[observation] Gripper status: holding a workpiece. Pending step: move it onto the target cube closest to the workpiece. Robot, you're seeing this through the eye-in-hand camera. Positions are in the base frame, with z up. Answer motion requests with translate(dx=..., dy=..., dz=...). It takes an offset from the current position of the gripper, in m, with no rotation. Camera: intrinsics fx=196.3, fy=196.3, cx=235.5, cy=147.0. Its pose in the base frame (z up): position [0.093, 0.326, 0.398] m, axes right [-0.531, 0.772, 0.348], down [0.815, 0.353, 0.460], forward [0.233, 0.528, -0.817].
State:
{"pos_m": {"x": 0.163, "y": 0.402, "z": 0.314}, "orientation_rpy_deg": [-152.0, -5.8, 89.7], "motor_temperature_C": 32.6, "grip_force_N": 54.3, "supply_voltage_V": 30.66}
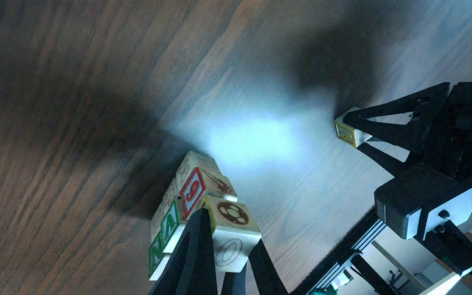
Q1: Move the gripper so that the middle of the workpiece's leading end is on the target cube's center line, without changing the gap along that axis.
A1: translate(dx=0.003, dy=0.003, dz=0.000)
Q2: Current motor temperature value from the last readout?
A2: 32.6 C
